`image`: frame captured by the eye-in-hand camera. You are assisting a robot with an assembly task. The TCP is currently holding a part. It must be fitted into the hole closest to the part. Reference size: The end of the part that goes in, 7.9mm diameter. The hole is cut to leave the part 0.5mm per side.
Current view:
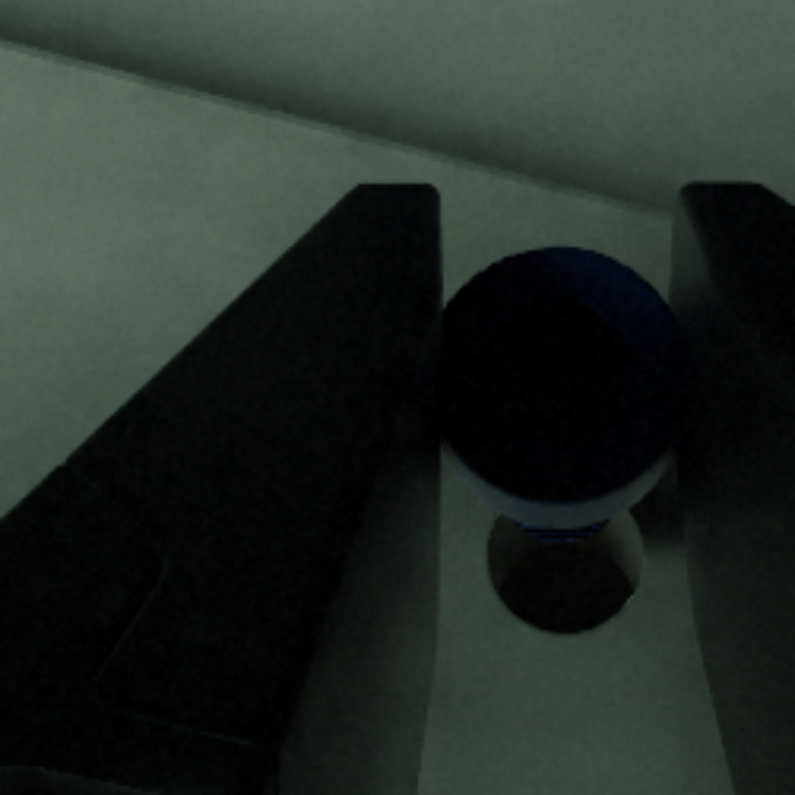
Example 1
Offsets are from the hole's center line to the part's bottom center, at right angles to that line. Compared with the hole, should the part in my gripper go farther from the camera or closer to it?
It should go closer to the camera.
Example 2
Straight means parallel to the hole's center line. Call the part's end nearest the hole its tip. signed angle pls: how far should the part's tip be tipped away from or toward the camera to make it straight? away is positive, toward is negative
-7°
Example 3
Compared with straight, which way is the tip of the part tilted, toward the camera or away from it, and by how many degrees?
Away from the camera, 7°
